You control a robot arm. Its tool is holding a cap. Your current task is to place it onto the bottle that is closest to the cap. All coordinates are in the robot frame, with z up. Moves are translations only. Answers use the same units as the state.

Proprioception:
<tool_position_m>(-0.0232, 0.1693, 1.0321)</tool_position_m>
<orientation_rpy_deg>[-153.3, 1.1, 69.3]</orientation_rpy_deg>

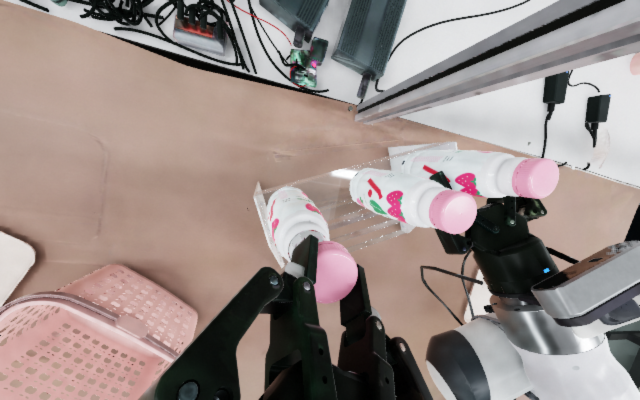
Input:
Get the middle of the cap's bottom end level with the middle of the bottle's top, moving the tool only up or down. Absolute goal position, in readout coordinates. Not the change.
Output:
(-0.0232, 0.1693, 1.0143)
